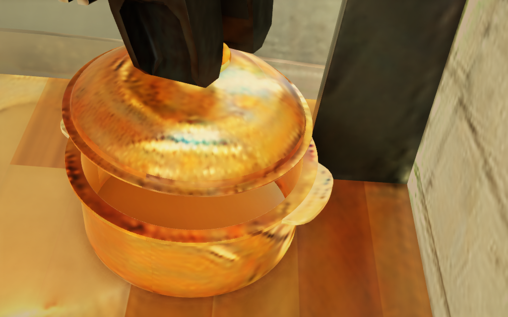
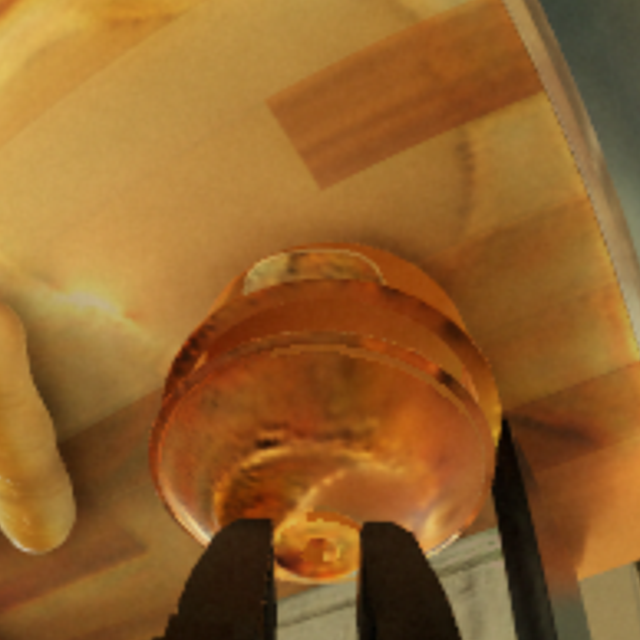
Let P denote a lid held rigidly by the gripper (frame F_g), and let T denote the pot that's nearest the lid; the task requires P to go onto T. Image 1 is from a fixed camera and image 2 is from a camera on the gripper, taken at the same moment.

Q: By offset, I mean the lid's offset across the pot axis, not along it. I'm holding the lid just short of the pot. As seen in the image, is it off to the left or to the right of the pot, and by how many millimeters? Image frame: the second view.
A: To the left, 1.3 mm
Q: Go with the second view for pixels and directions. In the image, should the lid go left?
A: No
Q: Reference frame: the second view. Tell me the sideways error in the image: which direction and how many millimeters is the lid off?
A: Left, 1.3 mm
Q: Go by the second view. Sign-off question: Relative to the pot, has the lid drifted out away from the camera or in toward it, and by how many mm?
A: In toward the camera, 0.7 mm
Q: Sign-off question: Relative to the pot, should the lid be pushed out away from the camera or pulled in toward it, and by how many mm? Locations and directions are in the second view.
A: Out away from the camera, 0.7 mm
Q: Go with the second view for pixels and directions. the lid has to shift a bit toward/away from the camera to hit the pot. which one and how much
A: away, 0.7 mm
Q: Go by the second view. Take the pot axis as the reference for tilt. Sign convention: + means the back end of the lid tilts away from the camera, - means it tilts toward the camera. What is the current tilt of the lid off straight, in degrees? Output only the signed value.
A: +4
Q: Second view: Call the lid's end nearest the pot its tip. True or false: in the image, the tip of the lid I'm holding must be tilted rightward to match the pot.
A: True
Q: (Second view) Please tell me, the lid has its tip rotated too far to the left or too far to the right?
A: Too far to the left.
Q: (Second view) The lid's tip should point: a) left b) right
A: b
